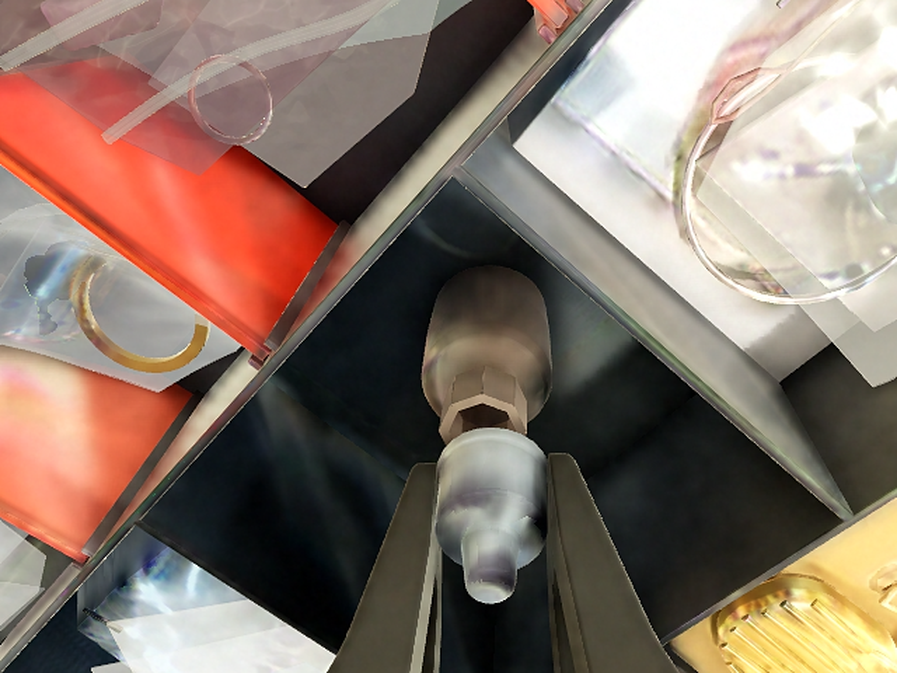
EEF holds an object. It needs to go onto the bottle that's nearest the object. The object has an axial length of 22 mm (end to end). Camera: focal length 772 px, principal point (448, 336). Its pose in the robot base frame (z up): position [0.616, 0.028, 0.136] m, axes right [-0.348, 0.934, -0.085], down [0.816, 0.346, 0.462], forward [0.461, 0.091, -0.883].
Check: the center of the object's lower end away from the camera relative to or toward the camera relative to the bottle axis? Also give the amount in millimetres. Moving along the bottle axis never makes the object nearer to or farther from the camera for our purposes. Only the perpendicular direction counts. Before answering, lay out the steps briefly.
Leading end at (493, 470), bottle at (482, 431)
Gap along the axis ≈ 1.2 mm
Pushed straight on, it lands at (494, 465)
Its miss has a component of 32.8 px away from the camera
Scale that way ≈ 5.53 px/mm
Offset = 32.8 / 5.53 = 5.9 mm
=> Away, 5.9 mm
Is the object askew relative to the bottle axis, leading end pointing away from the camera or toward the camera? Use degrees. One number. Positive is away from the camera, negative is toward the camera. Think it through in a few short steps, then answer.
Leading end at (493, 470)
20 mm back along its center line: (491, 579)
If it were straight, that would be at (488, 568)
The difference has a component of 11.5 px away from the camera
At about 5.89 px/mm, that's 11.5 / 5.89 = 2.0 mm
Its back end leans asin(2.0 / 20) = 6° that way, so its leading end points toward the camera
=> -6
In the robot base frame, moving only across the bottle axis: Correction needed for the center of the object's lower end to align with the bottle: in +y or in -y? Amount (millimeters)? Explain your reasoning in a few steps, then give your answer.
Move right ≈ -2.1 mm, along [-0.32, 0.95, 0.00]
Move away from the camera ≈ -5.9 mm, along [0.95, 0.32, 0.00]
y: -2.1 × 0.95 + -5.9 × 0.32 = -3.9 mm
=> -y, 3.9 mm
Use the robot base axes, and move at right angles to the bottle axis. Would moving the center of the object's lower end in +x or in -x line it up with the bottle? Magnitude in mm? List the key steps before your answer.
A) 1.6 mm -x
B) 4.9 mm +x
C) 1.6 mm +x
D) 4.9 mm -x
Move right ≈ -2.1 mm, along [-0.32, 0.95, 0.00]
Move away from the camera ≈ -5.9 mm, along [0.95, 0.32, 0.00]
x: -2.1 × -0.32 + -5.9 × 0.95 = -4.9 mm
=> D
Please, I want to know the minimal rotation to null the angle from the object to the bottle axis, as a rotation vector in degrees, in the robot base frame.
[3, -5, 0]
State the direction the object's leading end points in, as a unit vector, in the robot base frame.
[-0.09, -0.05, -1.00]
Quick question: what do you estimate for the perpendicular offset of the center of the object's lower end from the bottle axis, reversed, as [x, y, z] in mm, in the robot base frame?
[-5.0, -3.9, 0.0]
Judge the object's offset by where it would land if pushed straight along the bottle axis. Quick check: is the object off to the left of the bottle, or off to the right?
It's off to the right.
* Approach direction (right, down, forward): [0.09, -0.46, 0.88]
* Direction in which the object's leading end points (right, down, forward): [0.07, -0.55, 0.83]
